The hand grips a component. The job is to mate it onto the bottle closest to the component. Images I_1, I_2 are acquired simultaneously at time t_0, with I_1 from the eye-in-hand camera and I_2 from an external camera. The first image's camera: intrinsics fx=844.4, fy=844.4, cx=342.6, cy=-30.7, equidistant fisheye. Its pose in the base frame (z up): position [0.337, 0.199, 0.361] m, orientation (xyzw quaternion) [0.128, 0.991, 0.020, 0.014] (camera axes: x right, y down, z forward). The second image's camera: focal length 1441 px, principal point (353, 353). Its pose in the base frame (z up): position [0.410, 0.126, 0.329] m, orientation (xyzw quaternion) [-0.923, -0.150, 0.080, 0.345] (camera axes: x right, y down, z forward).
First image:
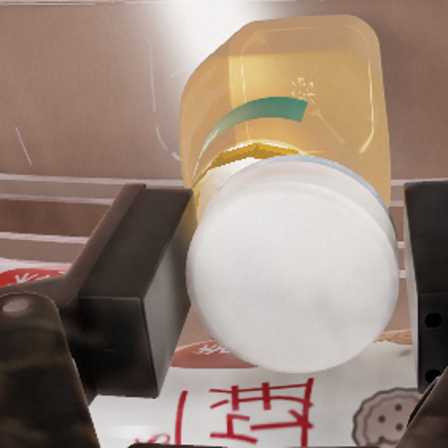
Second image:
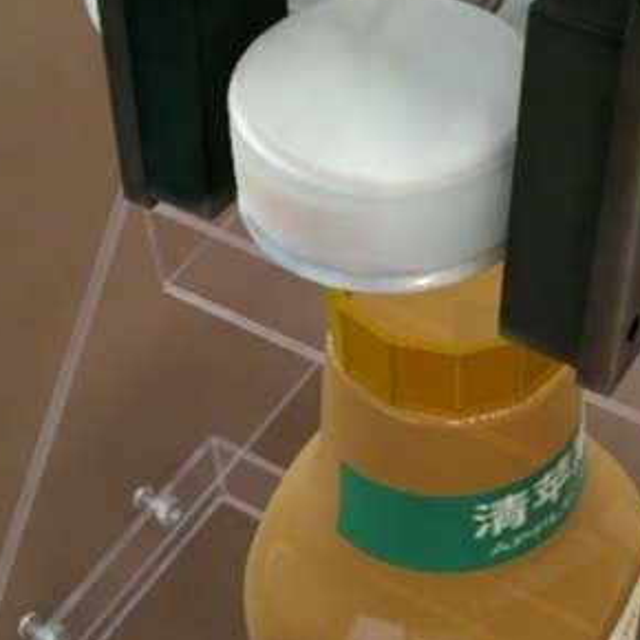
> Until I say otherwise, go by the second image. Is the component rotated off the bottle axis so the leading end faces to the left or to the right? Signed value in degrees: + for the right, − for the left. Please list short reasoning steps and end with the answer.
Leading end at (391, 186)
10 mm back along its center line: (389, 125)
If it were straight, that would be at (389, 125)
The difference has a component of 0.1 px to the right
At about 8.19 px/mm, that's 0.1 / 8.19 = 0.0 mm
Its rear end leans asin(0.0 / 10) = 0° that way
Final answer: 0
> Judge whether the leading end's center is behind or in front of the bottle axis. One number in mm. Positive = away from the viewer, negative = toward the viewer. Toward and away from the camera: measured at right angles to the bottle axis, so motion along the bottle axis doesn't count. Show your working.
The second image: leading end at (391, 186), bottle at (451, 258)
The first image: leading end at (297, 249), bottle at (257, 234)
Let g be the gap along the axis, d the offset away from the second image's camera, and s the offset to the right in the second image
s ≈ -7.6 mm
In the second image it looks 9.1 mm out along the axis: 0.71 g + 0.71 d + 0.02 s = 9.1
In the first image it looks 8.4 mm across the axis (right is positive): 0.79 d - 0.62 s = 8.4
Solving: g = 8.4 mm, d = 4.7 mm
Final answer: +4.7
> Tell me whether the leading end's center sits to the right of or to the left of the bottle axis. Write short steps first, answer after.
Leading end at (391, 186), bottle at (451, 258)
Gap along the axis ≈ 8.4 mm
Pushed straight on, it lands at (392, 234)
Its miss has a component of 58.5 px to the left
Scale that way ≈ 7.67 px/mm
Offset = 58.5 / 7.67 = 7.6 mm
Final answer: left
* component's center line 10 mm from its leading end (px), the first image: (293, 269)
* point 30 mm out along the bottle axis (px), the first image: (236, 293)
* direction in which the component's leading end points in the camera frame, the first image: [0.02, -0.05, 1.00]
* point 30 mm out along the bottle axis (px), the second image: (453, 71)
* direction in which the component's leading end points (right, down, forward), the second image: [0.04, 0.67, 0.74]
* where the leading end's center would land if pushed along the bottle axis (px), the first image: (300, 234)
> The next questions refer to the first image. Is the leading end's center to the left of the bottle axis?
no
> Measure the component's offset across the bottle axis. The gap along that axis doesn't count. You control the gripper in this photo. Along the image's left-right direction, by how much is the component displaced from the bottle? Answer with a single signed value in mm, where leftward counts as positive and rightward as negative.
-8.5 mm
